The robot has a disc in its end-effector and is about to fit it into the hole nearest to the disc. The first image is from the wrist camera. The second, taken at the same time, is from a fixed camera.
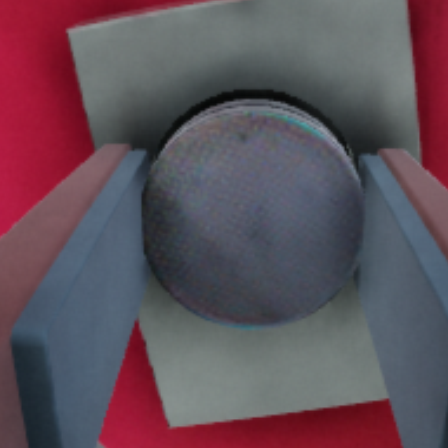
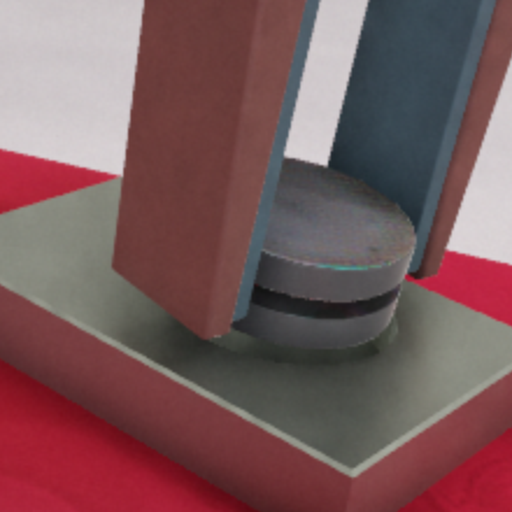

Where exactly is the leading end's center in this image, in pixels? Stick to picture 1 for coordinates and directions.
(253, 201)
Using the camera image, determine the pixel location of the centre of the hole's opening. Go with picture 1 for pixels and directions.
(253, 191)
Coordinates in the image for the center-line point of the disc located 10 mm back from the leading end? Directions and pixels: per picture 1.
(253, 220)
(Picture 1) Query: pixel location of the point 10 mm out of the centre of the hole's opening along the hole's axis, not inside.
(253, 214)
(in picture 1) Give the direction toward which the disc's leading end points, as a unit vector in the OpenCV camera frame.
[-0.01, -0.40, 0.91]
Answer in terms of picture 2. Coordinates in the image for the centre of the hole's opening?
(280, 304)
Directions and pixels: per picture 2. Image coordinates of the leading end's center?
(280, 284)
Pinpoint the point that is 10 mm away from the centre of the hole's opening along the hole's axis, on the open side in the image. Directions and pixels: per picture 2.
(291, 242)
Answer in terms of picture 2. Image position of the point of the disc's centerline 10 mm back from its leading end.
(297, 224)
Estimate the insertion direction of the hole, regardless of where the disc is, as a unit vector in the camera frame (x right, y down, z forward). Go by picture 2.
[-0.15, 0.92, 0.37]
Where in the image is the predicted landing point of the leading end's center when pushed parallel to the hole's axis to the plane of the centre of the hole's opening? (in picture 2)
(277, 302)
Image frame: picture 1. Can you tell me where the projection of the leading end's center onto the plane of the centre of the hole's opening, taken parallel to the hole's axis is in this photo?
(253, 195)
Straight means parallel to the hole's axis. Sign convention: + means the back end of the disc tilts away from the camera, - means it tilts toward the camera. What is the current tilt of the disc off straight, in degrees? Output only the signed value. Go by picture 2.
-3
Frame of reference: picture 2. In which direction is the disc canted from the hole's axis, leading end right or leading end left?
left
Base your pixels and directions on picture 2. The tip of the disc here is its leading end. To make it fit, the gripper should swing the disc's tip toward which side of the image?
Right
